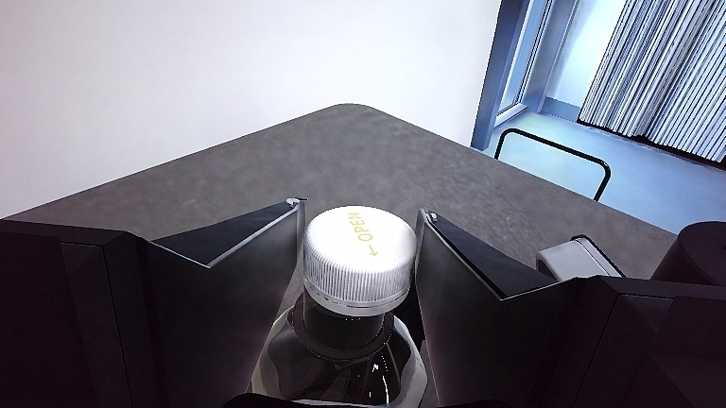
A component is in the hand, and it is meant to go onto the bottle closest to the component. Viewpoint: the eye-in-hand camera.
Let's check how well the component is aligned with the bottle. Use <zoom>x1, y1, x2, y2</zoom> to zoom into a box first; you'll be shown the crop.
<zoom>220, 170, 430, 380</zoom>
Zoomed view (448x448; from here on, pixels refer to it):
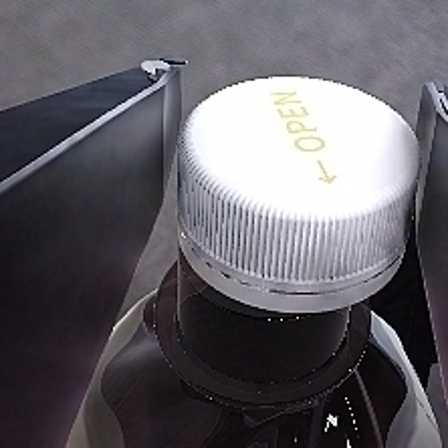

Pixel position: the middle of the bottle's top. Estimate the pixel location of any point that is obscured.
(270, 244)

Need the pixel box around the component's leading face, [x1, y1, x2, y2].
[178, 162, 404, 314]

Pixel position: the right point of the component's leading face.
(405, 240)

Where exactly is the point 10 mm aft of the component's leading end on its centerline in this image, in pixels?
(298, 168)

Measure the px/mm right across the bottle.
7.4

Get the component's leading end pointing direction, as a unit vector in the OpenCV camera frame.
[-0.08, 0.86, 0.50]

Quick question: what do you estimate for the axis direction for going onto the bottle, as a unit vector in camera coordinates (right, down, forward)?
[-0.09, 0.80, 0.59]

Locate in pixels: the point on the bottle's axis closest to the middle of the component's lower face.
(271, 226)

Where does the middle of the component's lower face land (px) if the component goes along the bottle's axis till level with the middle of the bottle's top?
(290, 248)

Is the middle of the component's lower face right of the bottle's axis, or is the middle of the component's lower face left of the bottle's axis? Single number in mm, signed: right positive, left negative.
3

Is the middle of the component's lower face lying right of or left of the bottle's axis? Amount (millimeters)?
Right, 3 mm

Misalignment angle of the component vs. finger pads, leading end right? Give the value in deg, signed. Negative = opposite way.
0

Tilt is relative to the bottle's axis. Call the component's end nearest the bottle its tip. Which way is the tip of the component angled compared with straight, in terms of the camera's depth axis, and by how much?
Toward the camera, 6°
